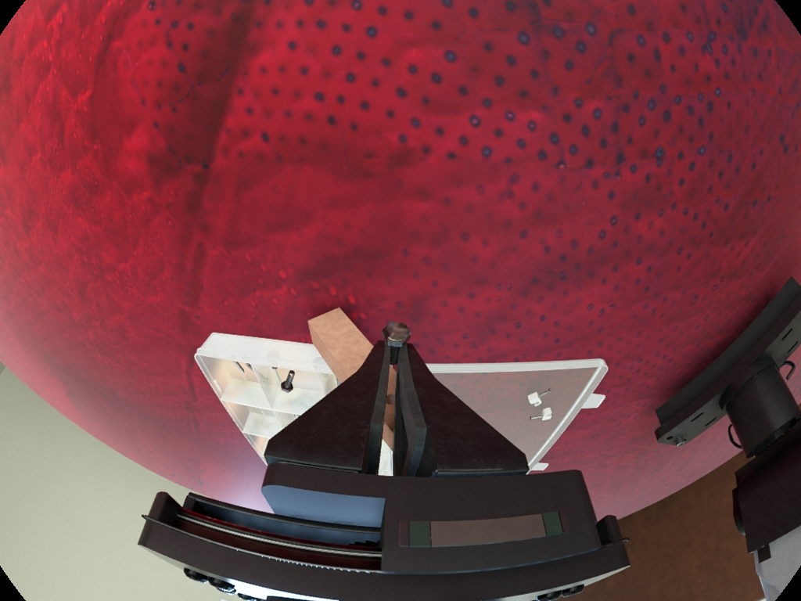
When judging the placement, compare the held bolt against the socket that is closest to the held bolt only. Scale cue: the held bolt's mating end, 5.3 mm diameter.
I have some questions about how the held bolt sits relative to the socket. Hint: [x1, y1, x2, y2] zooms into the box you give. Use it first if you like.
[300, 290, 450, 440]
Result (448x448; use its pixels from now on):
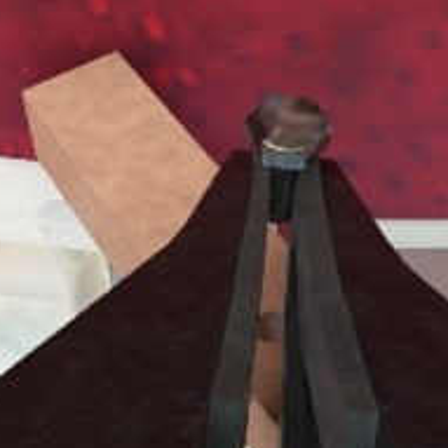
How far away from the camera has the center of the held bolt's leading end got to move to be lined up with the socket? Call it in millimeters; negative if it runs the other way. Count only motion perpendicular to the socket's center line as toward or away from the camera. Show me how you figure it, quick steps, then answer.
Leading end at (277, 212), socket at (272, 327)
Gap along the axis ≈ 26.1 mm
Pushed straight in, it lands at (276, 315)
Its miss has a component of 12.1 px further from the camera
Scale that way ≈ 5.09 px/mm
Offset = 12.1 / 5.09 = 2.4 mm
Answer: -2.4
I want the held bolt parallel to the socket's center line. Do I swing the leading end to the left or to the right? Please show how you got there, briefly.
Leading end at (277, 212)
20 mm back along its center line: (289, 123)
If it were straight, that would be at (278, 112)
The difference has a component of 10.9 px to the right
At about 7.84 px/mm, that's 10.9 / 7.84 = 1.4 mm
Its tail end leans asin(1.4 / 20) = 4° that way, so its leading end points to the left
Answer: Right
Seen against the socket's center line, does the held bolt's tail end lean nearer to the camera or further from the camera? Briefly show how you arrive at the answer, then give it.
If it were straight, the held bolt would be seen about 40° from end-on
It's seen about 35° from end-on
Its tail end leans 40 - 35 = 5° nearer to the camera, so its leading end points further from the camera
Answer: Nearer
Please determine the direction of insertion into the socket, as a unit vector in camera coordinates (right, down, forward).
[-0.02, 0.77, 0.64]
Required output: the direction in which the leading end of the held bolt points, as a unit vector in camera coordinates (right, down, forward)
[-0.09, 0.70, 0.70]
